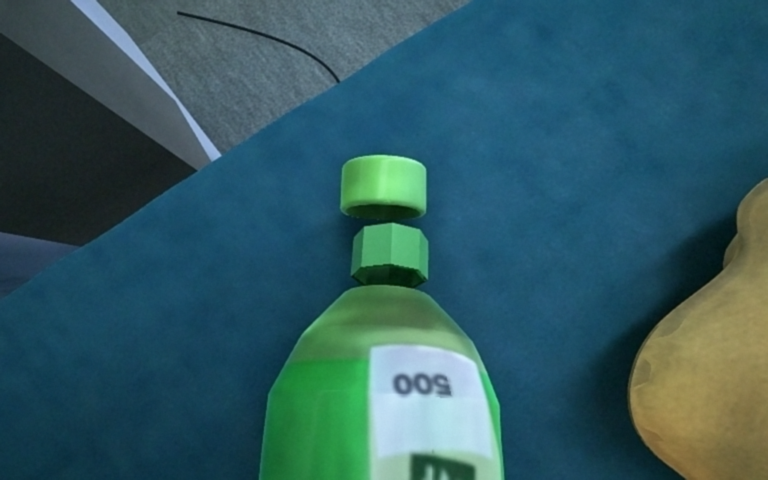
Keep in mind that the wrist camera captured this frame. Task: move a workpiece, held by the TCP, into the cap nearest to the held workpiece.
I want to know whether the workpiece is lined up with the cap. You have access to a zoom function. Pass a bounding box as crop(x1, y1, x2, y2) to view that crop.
crop(260, 80, 660, 480)
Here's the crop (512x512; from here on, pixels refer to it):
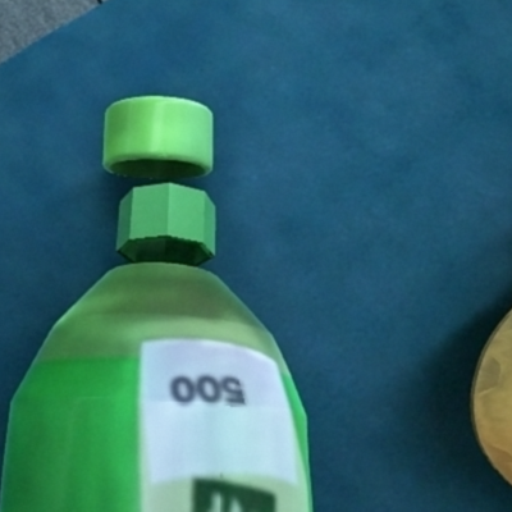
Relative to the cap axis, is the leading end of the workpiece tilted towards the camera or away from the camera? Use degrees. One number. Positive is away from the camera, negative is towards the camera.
16.3
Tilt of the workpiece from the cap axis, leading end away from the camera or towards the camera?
away
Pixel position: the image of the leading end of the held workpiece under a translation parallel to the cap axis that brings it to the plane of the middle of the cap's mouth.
x=168, y=167
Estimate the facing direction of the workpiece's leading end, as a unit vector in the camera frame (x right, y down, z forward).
[0.05, -0.91, 0.42]
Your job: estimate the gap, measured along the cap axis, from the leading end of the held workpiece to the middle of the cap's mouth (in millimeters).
10.2
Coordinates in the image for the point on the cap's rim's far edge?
x=157, y=178
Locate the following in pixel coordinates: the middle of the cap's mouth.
x=157, y=169
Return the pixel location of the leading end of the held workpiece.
x=167, y=204
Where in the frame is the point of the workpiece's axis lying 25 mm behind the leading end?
x=163, y=293
